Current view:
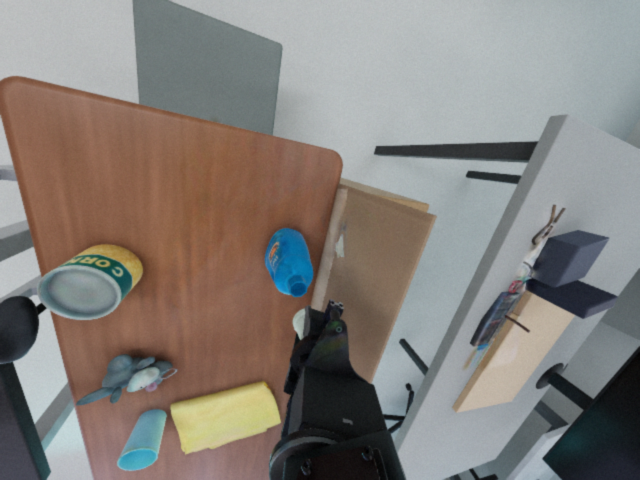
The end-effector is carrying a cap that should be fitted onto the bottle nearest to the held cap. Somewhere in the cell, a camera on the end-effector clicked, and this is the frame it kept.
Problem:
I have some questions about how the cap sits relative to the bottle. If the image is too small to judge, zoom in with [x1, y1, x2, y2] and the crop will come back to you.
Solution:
[280, 260, 380, 360]
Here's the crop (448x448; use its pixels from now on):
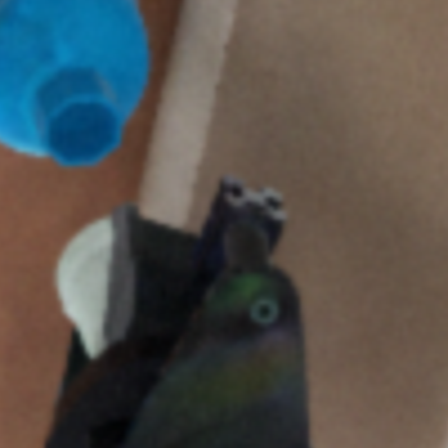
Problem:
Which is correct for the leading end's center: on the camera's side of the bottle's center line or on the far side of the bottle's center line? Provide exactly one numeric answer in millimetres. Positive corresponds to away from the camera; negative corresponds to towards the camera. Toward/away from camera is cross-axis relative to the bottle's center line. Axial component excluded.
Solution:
+13
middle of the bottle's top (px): (83, 131)
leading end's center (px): (115, 264)
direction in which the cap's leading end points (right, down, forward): [-0.28, -0.30, 0.91]
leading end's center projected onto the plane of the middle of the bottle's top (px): (86, 178)
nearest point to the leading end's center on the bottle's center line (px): (112, 213)
